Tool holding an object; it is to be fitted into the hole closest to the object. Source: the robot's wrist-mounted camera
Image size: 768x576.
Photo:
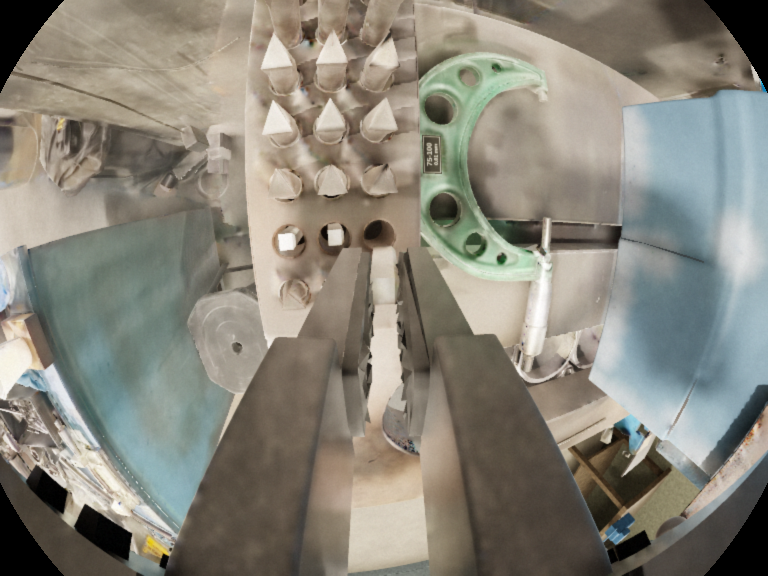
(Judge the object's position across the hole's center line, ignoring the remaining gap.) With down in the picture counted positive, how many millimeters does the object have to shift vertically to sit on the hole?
-1.8 mm
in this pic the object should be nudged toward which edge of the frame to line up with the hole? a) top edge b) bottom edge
a
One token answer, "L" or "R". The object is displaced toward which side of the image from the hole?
L
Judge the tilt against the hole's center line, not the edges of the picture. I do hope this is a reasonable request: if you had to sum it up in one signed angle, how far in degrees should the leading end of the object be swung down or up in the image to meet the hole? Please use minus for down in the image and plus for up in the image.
-6°
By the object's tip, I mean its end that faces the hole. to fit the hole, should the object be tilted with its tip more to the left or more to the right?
left
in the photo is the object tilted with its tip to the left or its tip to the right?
right
